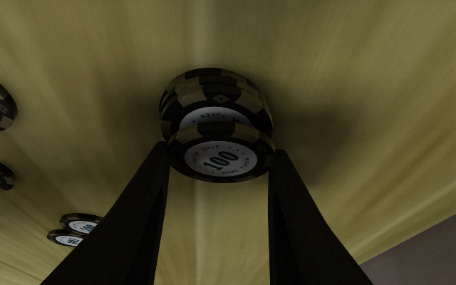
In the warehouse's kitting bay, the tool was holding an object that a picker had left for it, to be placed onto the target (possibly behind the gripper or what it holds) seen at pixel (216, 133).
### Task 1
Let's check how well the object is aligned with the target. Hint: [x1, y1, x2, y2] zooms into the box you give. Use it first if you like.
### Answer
[80, 10, 310, 240]
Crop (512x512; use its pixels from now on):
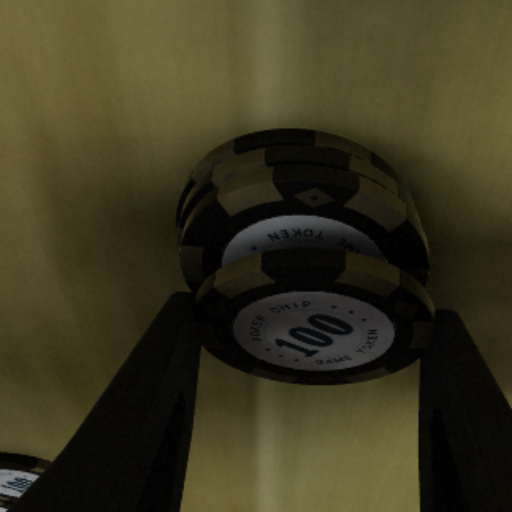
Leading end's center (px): [314, 319]
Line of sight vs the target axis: 50°
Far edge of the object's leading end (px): [310, 370]
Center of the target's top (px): [304, 275]
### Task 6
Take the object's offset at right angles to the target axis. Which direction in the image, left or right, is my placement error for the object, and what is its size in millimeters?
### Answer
Right, 2.1 mm
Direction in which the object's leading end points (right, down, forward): [0.02, -0.84, 0.54]
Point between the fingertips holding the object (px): [314, 317]
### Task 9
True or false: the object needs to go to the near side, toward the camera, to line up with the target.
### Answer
True
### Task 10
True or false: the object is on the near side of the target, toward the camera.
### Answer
False
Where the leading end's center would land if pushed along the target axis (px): [315, 305]
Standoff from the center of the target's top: 2.9 mm
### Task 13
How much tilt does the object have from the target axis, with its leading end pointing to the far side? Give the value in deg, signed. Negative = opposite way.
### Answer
-5
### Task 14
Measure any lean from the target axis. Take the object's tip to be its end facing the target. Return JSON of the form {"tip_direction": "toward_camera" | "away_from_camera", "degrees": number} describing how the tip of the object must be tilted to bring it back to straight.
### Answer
{"tip_direction": "away_from_camera", "degrees": 5}
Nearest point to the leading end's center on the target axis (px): [303, 289]
